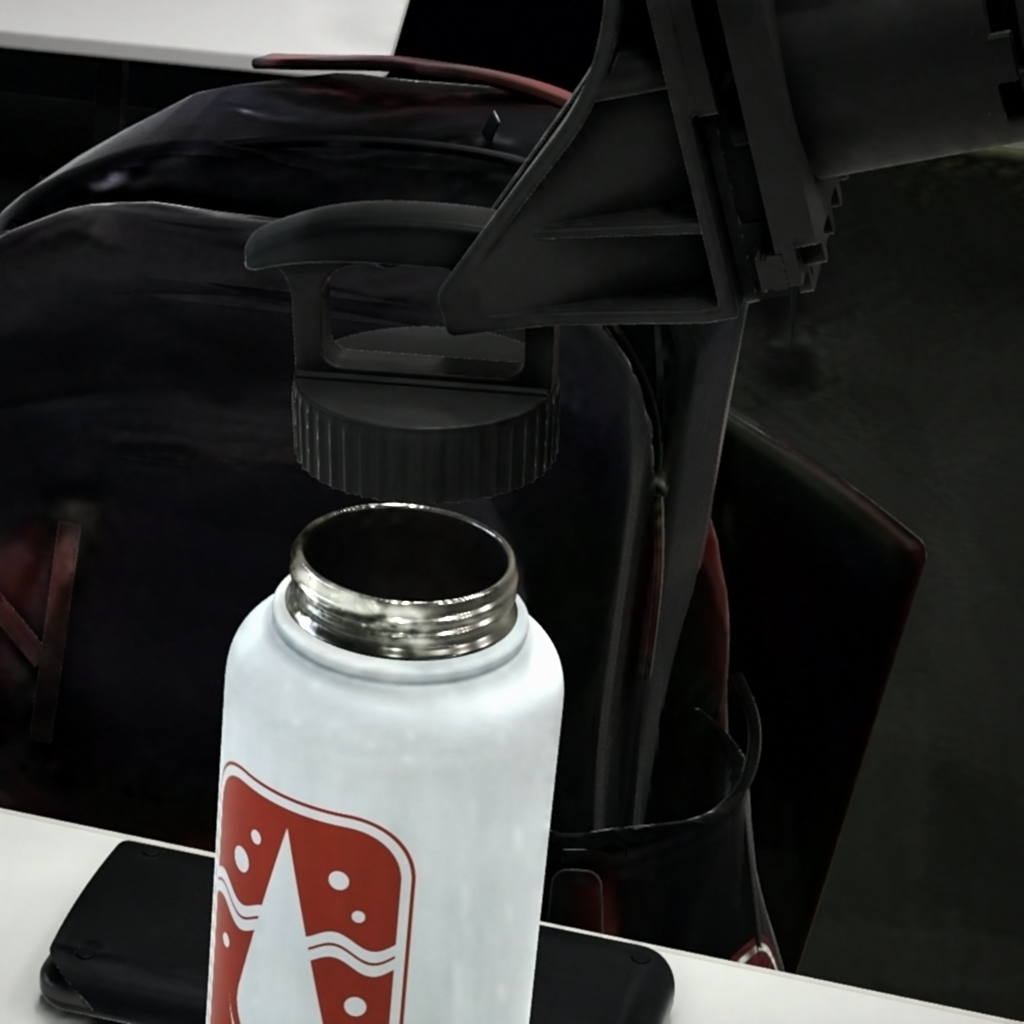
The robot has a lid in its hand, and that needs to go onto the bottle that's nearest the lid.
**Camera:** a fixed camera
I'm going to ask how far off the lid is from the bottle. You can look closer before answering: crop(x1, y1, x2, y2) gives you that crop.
crop(210, 110, 790, 690)
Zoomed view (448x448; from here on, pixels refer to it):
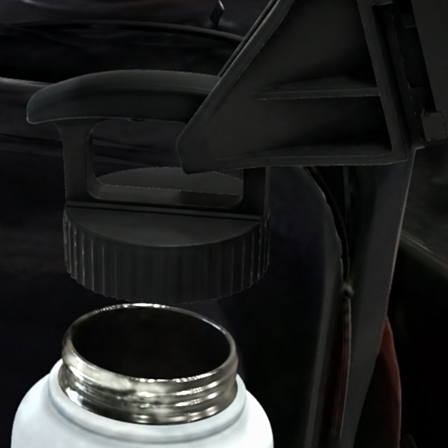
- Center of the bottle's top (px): (151, 340)
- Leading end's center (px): (167, 262)
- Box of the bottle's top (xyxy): [65, 302, 236, 381]
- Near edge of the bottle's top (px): (147, 381)
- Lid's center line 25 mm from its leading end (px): (167, 194)
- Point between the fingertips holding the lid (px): (185, 146)
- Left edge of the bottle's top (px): (65, 333)
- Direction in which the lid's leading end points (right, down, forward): [-0.01, 0.91, 0.42]
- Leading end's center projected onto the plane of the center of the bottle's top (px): (160, 338)

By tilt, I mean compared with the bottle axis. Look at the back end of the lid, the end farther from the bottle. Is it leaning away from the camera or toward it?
Away

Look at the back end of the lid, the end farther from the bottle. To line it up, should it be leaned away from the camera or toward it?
Toward it

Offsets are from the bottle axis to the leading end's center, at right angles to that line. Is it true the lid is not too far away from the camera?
No

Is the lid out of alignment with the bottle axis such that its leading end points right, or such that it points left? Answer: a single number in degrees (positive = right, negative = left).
4

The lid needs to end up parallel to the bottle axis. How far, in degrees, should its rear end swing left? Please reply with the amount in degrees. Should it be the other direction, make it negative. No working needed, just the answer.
-4

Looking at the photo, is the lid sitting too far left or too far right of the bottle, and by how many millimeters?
Too far right, 3.1 mm

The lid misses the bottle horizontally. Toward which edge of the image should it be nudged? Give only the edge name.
left
